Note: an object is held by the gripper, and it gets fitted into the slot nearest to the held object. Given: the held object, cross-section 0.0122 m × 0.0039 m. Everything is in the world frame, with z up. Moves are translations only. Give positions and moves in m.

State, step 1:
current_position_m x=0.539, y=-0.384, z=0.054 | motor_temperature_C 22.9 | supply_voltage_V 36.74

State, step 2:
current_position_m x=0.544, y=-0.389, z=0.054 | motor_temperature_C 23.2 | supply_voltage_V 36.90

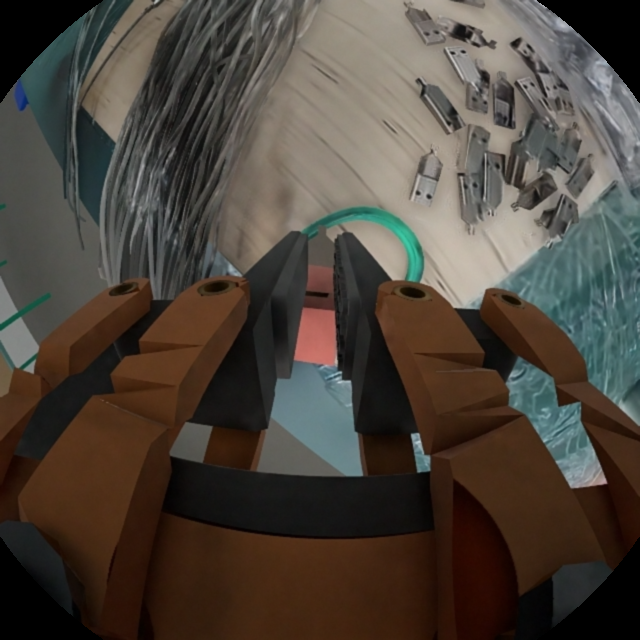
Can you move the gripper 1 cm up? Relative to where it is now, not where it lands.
x=0.000, y=0.000, z=0.010
